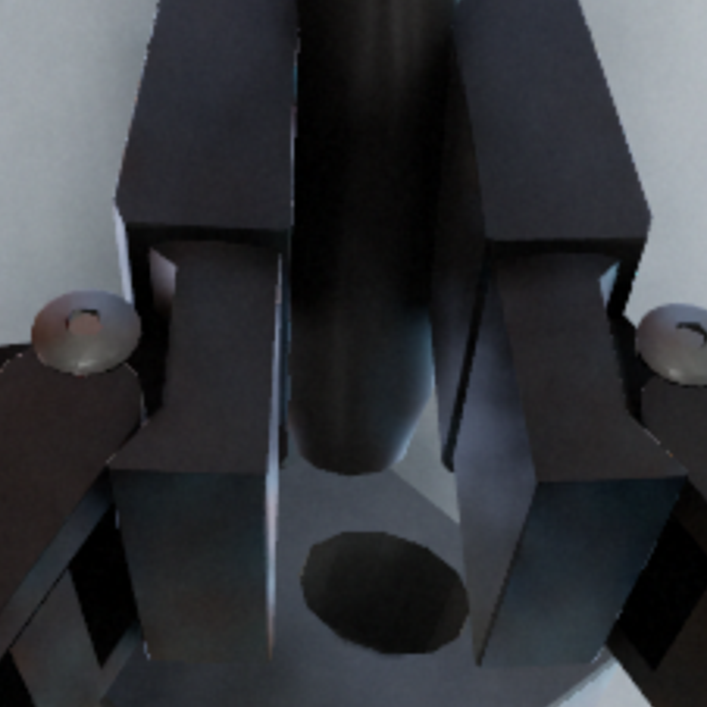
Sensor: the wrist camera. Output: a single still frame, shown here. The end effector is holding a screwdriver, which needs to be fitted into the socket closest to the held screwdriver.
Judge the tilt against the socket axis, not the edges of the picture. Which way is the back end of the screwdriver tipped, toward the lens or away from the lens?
Toward the lens
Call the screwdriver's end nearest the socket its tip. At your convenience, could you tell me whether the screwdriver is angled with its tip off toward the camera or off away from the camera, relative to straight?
Away
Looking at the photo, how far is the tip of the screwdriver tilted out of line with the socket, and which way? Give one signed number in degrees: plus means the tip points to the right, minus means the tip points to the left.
10.0°
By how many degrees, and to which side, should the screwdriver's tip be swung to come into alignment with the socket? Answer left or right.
10.0 degrees, left
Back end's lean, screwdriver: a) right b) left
b
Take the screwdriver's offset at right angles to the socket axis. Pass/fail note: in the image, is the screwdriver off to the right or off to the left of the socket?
Off to the left
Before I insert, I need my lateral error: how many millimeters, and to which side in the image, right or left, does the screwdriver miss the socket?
6 mm, left
